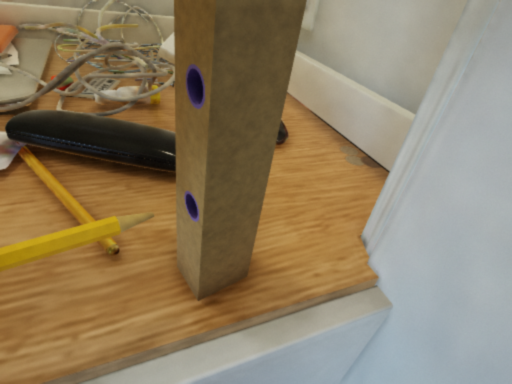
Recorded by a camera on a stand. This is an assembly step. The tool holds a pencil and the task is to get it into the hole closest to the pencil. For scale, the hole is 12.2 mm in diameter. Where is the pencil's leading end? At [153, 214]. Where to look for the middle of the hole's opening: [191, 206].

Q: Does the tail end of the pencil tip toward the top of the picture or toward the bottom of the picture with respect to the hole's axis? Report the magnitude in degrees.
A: Up, 1°
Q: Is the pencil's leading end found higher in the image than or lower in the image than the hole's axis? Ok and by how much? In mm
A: Higher, 1.7 mm
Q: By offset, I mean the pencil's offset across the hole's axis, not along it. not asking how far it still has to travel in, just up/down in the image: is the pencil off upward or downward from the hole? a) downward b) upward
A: b
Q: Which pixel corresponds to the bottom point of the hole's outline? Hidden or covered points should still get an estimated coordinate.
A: [195, 218]
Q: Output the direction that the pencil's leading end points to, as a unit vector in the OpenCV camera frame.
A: [0.79, -0.25, 0.56]
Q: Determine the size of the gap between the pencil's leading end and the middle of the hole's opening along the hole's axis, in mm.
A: 18.0 mm
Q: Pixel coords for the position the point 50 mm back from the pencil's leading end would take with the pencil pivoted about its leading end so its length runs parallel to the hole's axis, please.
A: [9, 258]
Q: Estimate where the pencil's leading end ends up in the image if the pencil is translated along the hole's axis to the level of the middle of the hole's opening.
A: [191, 202]
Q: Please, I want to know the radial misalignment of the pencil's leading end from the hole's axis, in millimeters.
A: 2.5 mm
